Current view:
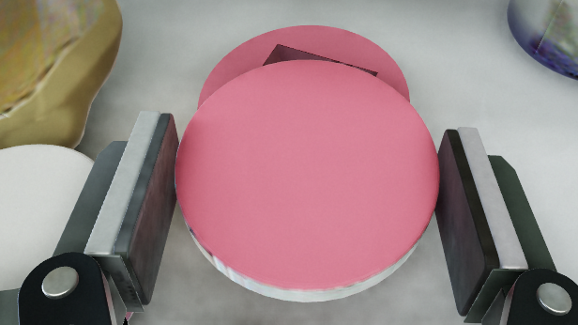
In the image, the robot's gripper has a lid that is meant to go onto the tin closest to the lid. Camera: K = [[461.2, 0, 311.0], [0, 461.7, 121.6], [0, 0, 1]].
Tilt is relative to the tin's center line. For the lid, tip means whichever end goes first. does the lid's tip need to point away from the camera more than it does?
no
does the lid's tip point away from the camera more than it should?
yes
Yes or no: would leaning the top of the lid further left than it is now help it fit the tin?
yes
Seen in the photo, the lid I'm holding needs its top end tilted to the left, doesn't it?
Yes
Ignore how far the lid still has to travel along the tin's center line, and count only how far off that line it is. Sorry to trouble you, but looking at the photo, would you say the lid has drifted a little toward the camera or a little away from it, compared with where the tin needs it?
toward
